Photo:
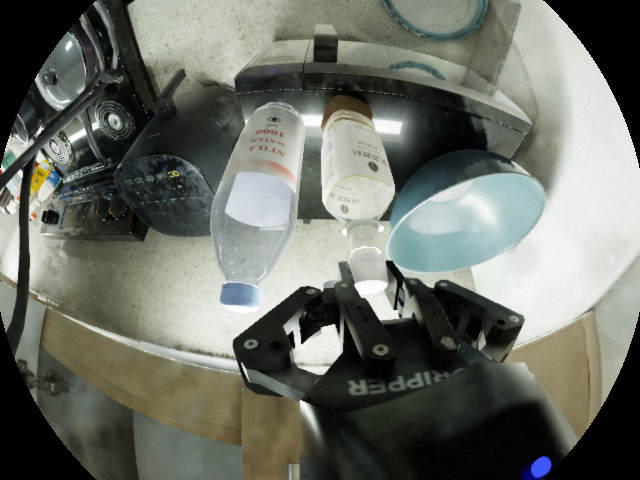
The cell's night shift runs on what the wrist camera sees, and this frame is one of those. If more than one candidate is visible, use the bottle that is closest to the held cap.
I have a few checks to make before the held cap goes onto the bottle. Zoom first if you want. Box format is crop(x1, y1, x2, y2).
crop(310, 210, 410, 310)
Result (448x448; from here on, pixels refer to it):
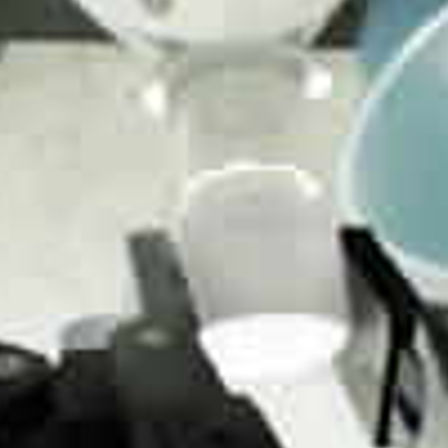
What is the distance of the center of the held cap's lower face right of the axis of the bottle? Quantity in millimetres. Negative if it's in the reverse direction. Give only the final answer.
-0.2
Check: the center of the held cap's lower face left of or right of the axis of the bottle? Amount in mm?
0.2 mm left
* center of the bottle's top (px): [247, 197]
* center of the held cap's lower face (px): [250, 237]
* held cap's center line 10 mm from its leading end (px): [256, 291]
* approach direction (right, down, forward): [0.01, -0.86, 0.50]
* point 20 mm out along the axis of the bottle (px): [258, 309]
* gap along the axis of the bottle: 6.5 mm
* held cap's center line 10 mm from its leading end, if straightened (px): [255, 293]
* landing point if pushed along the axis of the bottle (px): [247, 202]
